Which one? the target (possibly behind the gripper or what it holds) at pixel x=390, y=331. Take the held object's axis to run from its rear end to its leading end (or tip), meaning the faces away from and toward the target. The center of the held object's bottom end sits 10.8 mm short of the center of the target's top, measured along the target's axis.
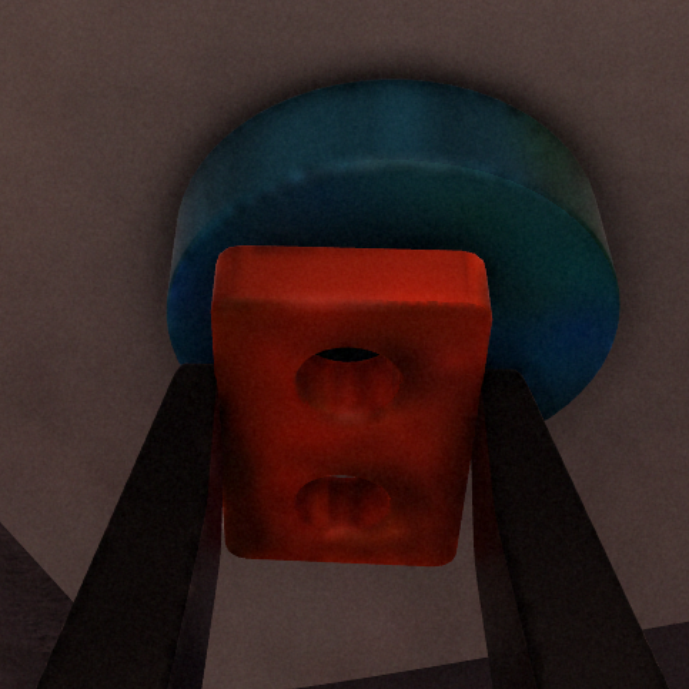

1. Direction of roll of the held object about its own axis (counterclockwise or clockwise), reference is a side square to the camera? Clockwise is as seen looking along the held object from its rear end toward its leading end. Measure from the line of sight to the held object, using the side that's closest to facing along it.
clockwise
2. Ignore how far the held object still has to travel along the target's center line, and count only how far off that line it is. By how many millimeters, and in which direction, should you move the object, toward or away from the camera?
3.1 mm away from the camera
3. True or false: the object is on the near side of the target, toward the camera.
True
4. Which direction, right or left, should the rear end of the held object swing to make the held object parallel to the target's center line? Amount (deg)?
right, 1°
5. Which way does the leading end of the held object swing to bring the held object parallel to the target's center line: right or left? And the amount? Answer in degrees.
left, 1°
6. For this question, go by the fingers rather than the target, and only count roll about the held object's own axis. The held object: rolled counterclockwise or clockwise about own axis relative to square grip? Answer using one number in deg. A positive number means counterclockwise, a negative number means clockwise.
-1
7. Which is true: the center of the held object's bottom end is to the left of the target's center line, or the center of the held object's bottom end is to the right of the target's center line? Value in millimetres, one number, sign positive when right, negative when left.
-5.3
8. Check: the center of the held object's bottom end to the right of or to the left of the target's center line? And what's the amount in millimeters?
left, 5.3 mm
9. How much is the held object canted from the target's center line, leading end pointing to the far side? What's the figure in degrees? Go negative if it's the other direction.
0
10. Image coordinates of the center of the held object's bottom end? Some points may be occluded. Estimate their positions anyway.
(344, 391)
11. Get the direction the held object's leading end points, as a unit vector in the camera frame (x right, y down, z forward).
[0.06, -0.62, 0.79]
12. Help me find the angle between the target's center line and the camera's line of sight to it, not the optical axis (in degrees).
49°
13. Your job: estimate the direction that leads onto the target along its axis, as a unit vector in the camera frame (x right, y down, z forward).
[0.04, -0.62, 0.79]
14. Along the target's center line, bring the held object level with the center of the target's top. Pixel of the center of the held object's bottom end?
(342, 314)
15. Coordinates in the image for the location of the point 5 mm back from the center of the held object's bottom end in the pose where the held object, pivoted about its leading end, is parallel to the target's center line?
(345, 430)
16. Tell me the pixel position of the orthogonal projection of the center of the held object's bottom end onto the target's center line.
(395, 408)
